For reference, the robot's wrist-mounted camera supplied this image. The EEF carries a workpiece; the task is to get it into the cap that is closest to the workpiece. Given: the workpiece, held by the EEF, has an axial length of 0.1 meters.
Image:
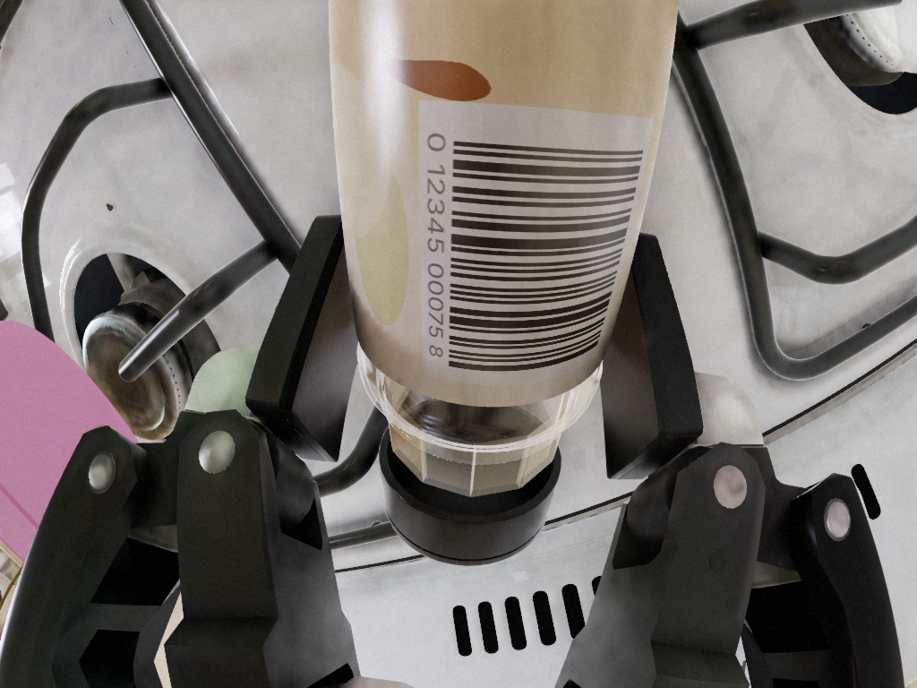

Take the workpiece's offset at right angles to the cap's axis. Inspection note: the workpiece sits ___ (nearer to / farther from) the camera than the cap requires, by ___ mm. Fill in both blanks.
Nearer to, 2 mm
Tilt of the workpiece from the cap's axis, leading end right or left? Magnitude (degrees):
0°
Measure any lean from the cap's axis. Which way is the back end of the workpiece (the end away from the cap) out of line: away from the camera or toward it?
Toward it
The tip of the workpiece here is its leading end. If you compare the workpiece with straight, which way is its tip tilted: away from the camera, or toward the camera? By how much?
Away from the camera, 9 degrees
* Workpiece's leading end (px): [474, 422]
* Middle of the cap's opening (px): [471, 448]
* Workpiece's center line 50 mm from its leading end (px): [491, 198]
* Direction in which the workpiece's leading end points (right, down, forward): [-0.03, 0.78, 0.63]
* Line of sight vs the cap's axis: 46°
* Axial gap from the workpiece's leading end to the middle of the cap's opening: 10 mm
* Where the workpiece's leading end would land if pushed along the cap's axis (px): [471, 454]
